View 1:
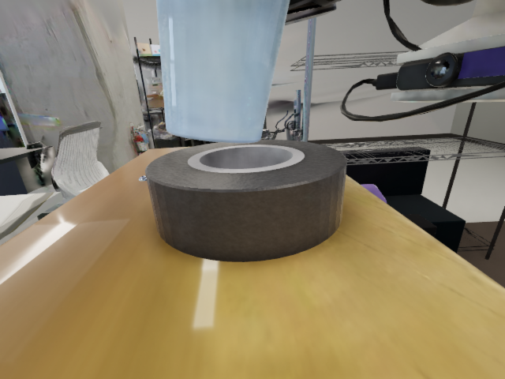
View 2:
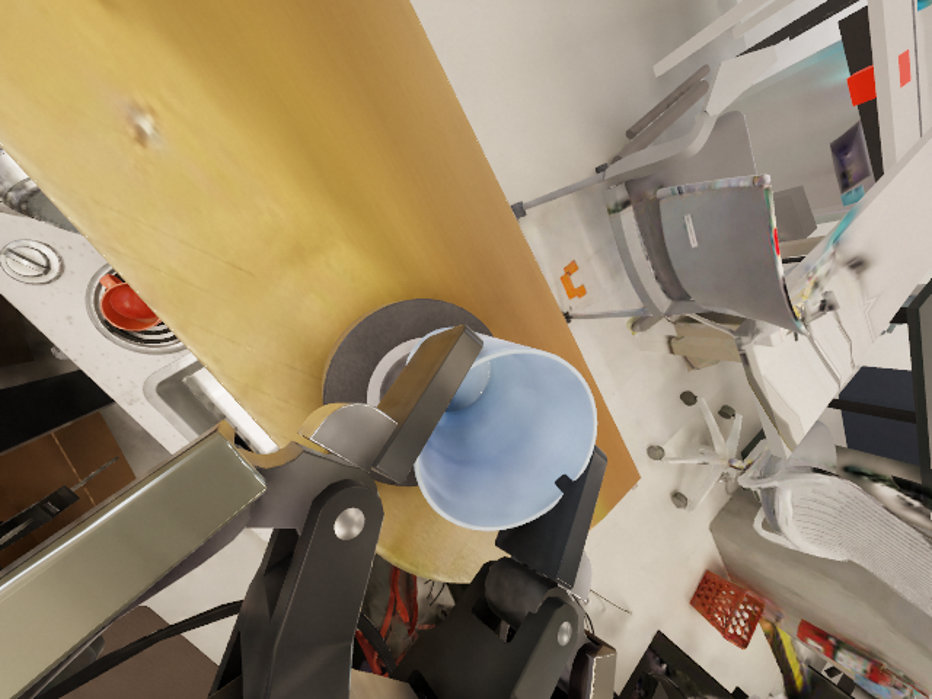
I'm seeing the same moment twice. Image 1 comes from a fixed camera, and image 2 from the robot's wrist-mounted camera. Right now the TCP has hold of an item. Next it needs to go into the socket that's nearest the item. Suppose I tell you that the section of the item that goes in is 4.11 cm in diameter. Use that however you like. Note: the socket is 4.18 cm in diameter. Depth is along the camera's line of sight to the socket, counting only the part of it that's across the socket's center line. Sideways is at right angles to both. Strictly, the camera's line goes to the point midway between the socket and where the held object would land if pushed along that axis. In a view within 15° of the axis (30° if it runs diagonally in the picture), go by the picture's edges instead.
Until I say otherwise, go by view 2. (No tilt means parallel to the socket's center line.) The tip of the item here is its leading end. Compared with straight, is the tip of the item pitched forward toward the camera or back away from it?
The tip is pitched back away from the camera.
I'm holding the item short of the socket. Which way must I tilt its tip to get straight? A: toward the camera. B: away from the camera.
A
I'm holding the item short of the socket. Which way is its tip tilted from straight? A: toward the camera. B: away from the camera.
B
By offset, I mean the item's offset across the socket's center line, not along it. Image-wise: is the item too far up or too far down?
Too far up
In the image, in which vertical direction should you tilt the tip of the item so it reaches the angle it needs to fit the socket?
Down
